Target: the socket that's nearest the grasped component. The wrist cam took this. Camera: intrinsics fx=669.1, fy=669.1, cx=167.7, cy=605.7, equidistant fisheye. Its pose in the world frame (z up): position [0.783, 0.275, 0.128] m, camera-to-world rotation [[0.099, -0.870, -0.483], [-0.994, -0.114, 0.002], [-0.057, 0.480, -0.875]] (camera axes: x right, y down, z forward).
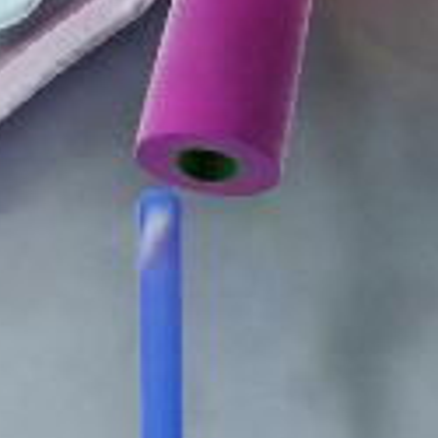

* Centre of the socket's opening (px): (207,166)
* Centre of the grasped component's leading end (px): (159,190)
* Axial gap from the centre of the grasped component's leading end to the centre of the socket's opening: 6.7 mm
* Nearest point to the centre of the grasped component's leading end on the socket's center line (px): (198,207)
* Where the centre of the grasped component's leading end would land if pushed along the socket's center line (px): (168,149)

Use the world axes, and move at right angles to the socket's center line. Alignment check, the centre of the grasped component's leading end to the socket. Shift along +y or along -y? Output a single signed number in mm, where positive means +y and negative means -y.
-5.4

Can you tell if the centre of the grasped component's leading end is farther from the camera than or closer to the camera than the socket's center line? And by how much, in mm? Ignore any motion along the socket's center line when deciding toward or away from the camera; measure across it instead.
Closer, 3.2 mm

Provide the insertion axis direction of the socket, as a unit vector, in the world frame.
[0.95, -0.07, -0.29]

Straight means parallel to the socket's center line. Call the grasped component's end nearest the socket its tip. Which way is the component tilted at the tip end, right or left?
Left

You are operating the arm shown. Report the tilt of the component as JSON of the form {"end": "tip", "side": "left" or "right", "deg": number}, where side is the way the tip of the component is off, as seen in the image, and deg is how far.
{"end": "tip", "side": "left", "deg": 11}

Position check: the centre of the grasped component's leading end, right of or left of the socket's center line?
Left

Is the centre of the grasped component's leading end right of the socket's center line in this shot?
No

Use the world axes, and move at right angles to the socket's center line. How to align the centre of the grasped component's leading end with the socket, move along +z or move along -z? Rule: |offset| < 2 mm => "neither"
-z

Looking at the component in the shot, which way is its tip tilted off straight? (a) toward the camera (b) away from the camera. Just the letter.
a

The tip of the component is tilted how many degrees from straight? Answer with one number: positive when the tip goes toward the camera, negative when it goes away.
+8°

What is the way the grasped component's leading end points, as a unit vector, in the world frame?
[0.98, 0.12, -0.14]

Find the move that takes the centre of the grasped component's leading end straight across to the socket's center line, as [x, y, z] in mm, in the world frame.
[-1.5, -5.4, -3.4]
